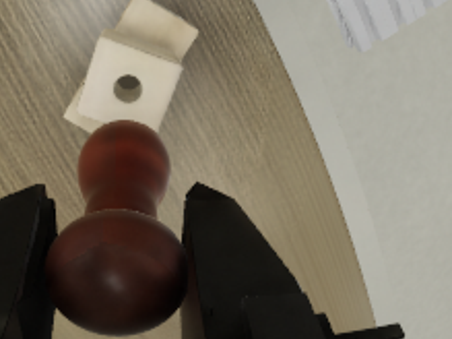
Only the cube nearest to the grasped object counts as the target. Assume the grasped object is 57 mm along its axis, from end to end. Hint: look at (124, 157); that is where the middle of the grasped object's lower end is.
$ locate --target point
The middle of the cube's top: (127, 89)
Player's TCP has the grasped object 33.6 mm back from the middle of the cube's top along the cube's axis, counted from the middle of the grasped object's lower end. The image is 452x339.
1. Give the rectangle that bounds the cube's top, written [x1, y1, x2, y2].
[72, 35, 184, 141]
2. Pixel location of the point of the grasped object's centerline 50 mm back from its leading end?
(116, 286)
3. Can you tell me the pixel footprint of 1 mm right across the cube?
2.9
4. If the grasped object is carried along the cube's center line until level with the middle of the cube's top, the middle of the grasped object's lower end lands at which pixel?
(127, 120)
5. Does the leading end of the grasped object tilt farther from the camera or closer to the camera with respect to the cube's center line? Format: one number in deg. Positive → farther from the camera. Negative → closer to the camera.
-6
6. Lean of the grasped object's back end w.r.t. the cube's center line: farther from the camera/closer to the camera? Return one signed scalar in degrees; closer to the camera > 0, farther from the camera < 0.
-6
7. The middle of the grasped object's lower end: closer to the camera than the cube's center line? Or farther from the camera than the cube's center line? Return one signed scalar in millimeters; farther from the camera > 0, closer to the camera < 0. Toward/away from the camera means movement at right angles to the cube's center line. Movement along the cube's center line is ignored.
10.9
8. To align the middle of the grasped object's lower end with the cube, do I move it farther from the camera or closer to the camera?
closer
